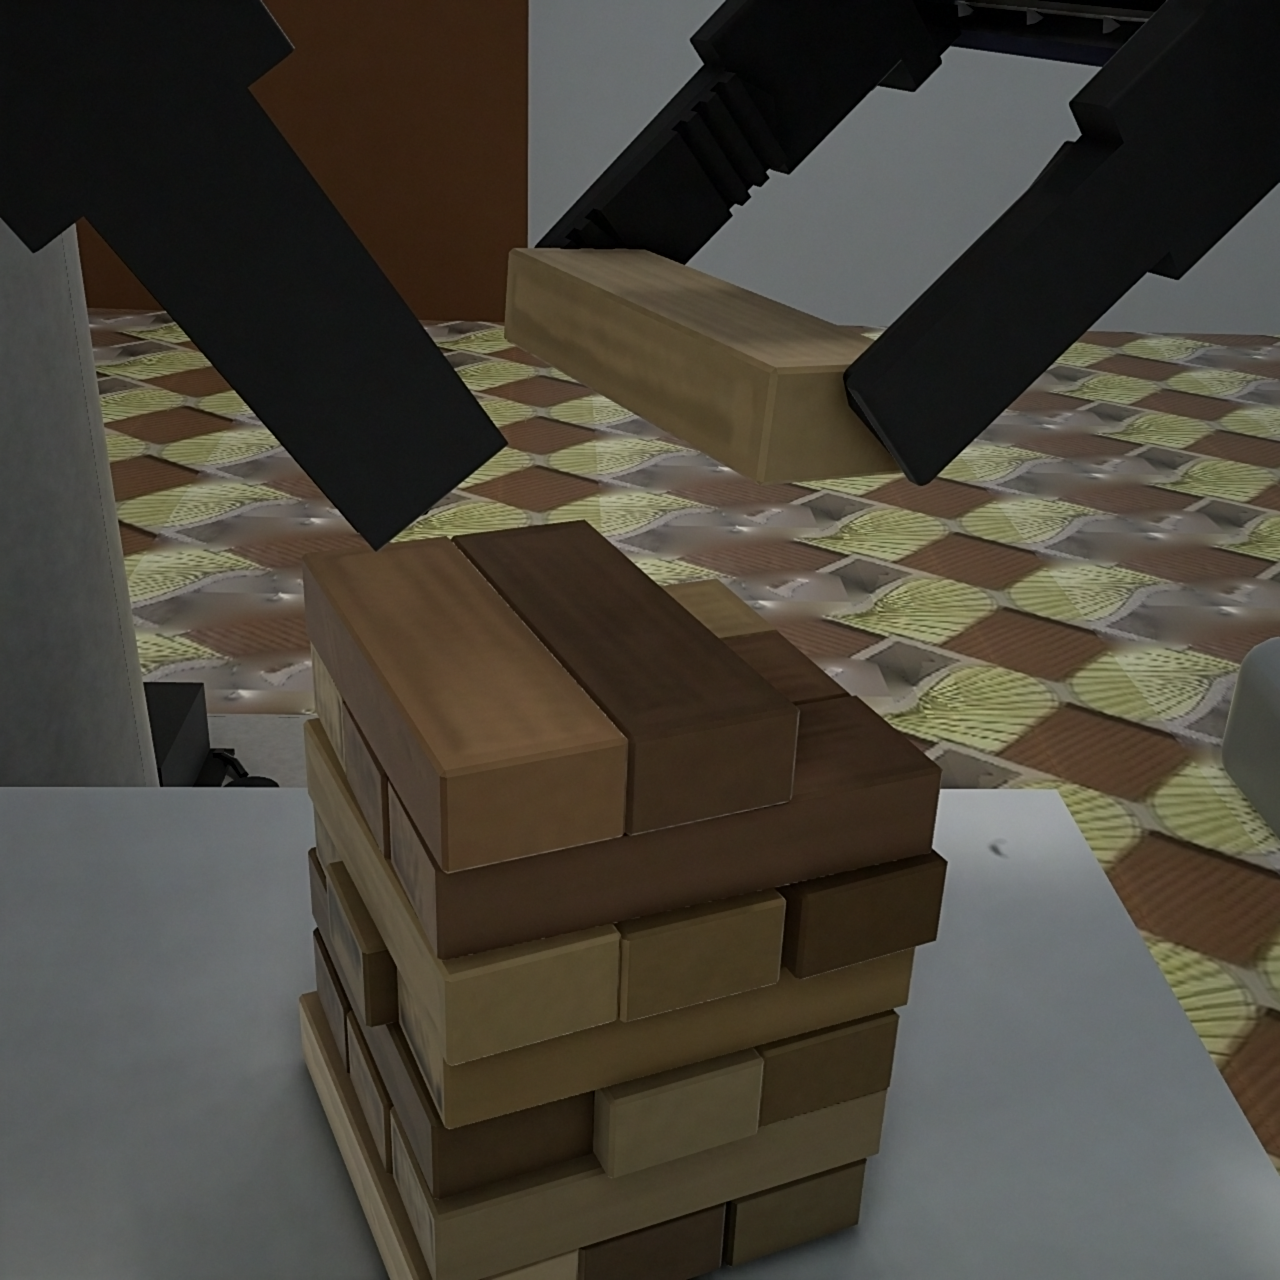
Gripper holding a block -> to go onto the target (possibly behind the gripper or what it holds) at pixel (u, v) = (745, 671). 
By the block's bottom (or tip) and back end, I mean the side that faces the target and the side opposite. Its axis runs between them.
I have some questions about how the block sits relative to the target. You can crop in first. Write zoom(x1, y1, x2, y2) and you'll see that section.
zoom(360, 70, 1090, 800)
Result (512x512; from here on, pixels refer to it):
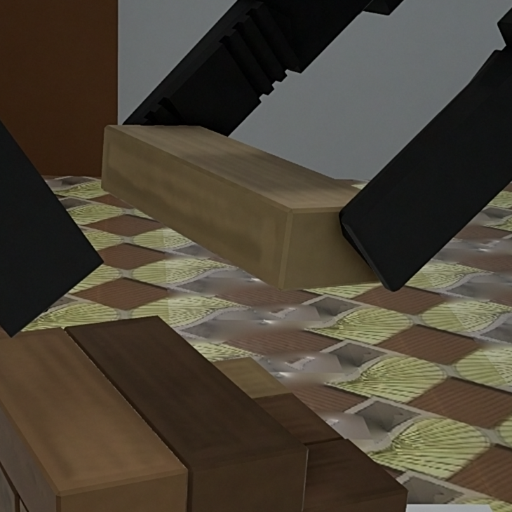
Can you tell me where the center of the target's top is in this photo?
(270, 422)
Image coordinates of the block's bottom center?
(229, 231)
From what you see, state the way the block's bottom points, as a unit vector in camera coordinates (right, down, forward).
[-0.10, 0.91, 0.40]
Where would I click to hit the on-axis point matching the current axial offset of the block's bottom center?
(283, 230)
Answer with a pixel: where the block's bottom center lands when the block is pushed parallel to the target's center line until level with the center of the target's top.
(219, 425)
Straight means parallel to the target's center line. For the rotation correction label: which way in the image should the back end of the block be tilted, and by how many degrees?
Left, 3°
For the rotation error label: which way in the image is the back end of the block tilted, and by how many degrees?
Right, 3°
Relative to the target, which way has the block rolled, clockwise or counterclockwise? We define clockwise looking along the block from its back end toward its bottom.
counterclockwise
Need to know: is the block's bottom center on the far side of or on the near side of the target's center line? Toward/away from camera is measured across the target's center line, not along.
near side
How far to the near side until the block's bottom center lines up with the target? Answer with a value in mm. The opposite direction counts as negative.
-2.7
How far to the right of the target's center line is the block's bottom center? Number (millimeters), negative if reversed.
-10.0
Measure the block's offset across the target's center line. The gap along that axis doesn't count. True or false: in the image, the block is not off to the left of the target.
False
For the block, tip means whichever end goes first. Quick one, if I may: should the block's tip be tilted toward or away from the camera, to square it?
Away
